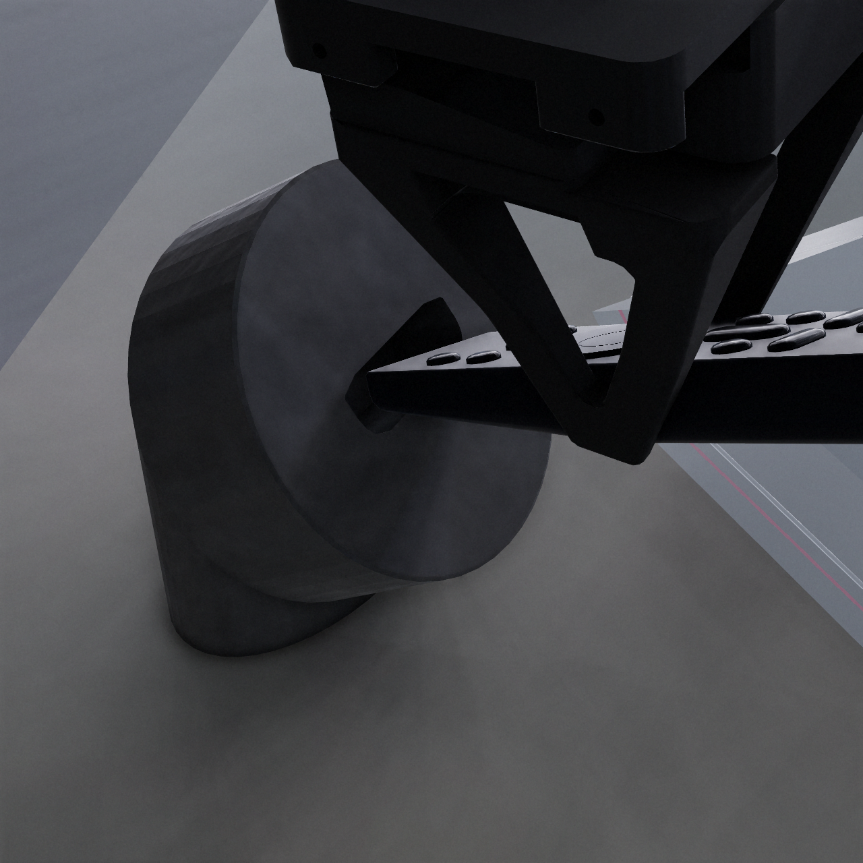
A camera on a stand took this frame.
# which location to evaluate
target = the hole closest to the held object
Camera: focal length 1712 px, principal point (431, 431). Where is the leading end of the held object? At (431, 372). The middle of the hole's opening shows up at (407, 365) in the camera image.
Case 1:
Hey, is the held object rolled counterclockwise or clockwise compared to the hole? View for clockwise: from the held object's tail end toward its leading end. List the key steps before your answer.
Across its leading end, its midline runs from (427, 351) to (435, 393)
Matched to the hole, that would run from (422, 354) to (440, 390)
So it's rolled about 21° clockwise
Answer: Clockwise
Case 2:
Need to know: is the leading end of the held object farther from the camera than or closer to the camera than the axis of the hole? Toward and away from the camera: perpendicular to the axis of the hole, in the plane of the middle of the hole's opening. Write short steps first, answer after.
Leading end at (431, 372), hole at (407, 365)
Gap along the axis ≈ 4.9 mm
Pushed straight in, it lands at (415, 377)
Its miss has a component of 3.9 px farther from the camera
Scale that way ≈ 3.33 px/mm
Offset = 3.9 / 3.33 = 1.2 mm
Answer: Farther
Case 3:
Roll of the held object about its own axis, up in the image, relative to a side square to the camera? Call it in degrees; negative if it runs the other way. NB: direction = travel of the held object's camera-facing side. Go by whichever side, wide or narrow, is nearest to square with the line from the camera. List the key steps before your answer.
Across its leading end, its midline runs from (427, 351) to (435, 393)
Square to the camera, that would run from (431, 350) to (431, 393)
So it's rolled about 13° down in the image
Answer: -13
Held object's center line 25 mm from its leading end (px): (519, 370)
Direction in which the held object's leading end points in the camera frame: [-0.70, -0.01, 0.71]
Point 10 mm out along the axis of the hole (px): (440, 354)
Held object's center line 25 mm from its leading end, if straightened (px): (518, 345)
